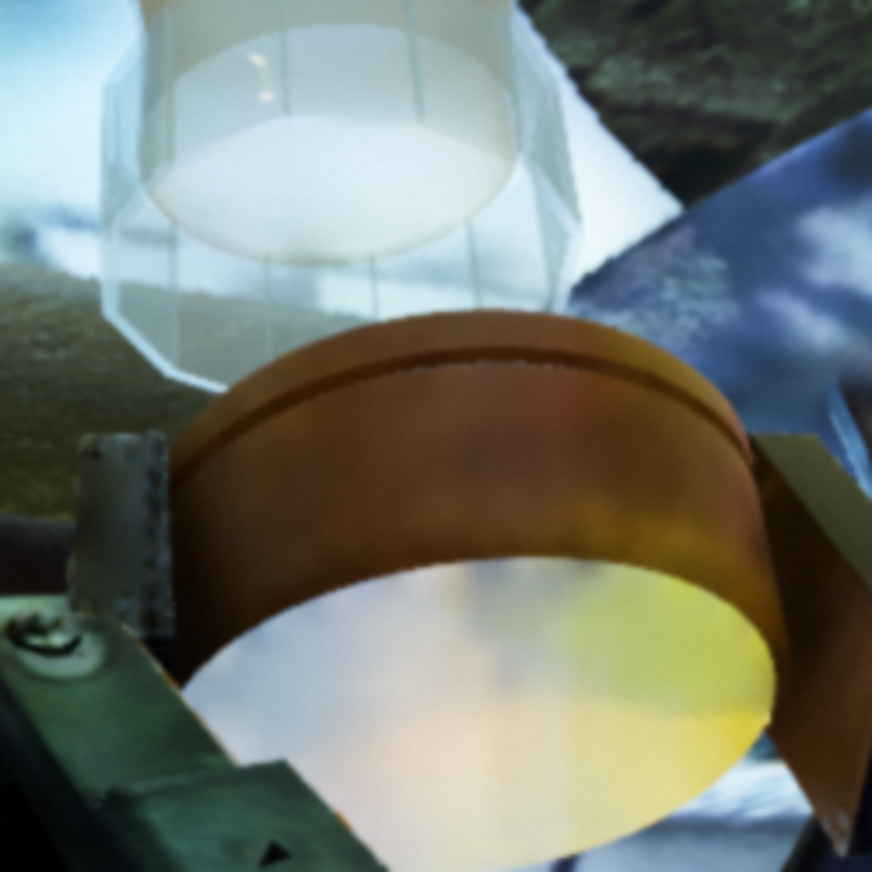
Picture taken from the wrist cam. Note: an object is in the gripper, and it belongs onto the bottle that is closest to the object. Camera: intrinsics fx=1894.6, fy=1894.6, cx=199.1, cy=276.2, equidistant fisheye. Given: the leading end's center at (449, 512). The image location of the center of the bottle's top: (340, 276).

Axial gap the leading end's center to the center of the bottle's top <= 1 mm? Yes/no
no
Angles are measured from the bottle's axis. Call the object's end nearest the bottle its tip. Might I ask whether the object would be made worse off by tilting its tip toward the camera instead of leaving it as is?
No
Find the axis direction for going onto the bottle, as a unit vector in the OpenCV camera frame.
[-0.01, -0.80, 0.61]
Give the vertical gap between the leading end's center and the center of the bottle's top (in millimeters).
27.9
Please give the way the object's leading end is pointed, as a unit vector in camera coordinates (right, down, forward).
[-0.01, -0.69, 0.72]
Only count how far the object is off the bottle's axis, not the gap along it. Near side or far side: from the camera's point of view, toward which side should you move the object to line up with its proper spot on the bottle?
Far side
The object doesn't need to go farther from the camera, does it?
Yes, it does.
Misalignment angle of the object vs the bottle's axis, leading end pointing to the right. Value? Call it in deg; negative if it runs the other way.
-1
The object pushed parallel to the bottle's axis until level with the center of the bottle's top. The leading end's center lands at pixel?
(425, 263)
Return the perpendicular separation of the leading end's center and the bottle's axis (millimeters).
8.4
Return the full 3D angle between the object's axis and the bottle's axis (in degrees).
9
